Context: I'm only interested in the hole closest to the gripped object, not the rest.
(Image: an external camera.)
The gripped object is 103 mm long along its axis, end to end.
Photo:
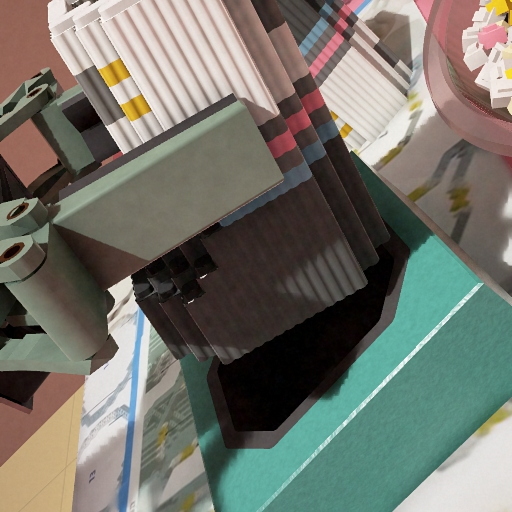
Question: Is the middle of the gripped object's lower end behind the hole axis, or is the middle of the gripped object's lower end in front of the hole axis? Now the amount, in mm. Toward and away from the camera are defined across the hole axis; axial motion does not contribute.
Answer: 3.2 mm in front
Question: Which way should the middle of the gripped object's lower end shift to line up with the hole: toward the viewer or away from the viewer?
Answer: away
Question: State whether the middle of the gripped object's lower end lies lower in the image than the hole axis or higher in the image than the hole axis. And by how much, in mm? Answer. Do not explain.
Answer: 8.3 mm higher
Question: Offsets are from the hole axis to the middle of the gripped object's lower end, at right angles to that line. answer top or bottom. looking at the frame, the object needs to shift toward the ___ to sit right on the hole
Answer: bottom
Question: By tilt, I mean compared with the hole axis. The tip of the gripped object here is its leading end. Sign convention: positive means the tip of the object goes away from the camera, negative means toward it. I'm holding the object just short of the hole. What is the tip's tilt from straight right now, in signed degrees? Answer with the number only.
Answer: 8
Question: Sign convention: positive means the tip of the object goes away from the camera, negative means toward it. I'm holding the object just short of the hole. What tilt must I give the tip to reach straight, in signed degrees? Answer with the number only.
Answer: -8
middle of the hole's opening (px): (297, 320)
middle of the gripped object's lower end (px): (268, 272)
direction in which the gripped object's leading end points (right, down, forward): [0.43, 0.72, 0.54]
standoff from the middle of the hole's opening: 21.8 mm
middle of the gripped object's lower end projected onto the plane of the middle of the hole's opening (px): (315, 303)
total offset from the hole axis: 8.9 mm
